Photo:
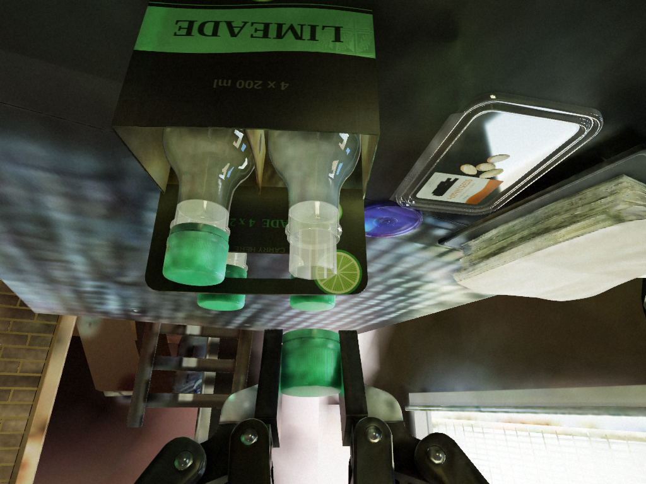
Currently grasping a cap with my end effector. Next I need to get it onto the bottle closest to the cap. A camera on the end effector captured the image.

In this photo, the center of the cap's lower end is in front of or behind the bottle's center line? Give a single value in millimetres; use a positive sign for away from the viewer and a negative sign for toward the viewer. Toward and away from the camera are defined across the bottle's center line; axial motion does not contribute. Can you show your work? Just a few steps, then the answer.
Leading end at [311, 338], bottle at [313, 272]
Gap along the axis ≈ 27.9 mm
Pushed straight on, it lands at [311, 274]
Its miss has a component of 1.5 px away from the viewer
Scale that way ≈ 0.72 px/mm
Offset = 1.5 / 0.72 = 2.1 mm
Answer: 2.1
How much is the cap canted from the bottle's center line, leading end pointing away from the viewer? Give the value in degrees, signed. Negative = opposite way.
9
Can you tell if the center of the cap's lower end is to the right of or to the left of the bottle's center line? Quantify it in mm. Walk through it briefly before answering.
Leading end at [311, 338], bottle at [313, 272]
Gap along the axis ≈ 27.9 mm
Pushed straight on, it lands at [311, 274]
Its miss has a component of 1.2 px to the left
Scale that way ≈ 2.28 px/mm
Offset = 1.2 / 2.28 = 0.5 mm
Answer: 0.5 mm left
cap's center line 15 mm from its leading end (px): [310, 376]
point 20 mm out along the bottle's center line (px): [312, 318]
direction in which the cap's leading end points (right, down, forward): [-0.01, -0.84, 0.54]
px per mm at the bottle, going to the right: 2.3
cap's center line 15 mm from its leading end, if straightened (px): [310, 377]
